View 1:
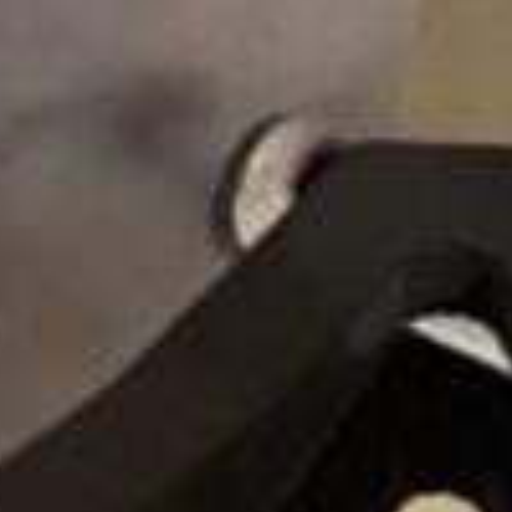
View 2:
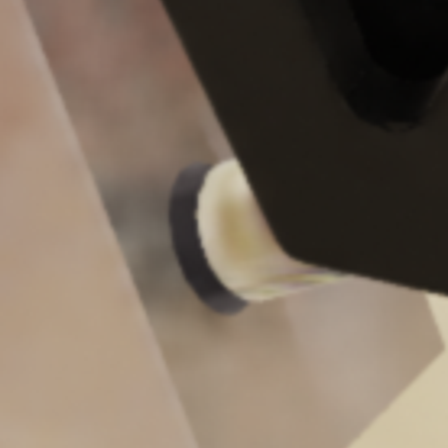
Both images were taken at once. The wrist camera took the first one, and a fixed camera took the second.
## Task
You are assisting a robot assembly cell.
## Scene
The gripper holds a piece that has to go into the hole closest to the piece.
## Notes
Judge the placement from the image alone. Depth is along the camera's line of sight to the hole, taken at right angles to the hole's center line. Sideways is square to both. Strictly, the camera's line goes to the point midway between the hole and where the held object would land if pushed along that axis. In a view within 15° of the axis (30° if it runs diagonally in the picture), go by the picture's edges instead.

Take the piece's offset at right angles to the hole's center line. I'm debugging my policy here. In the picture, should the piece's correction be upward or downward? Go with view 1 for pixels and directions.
Downward
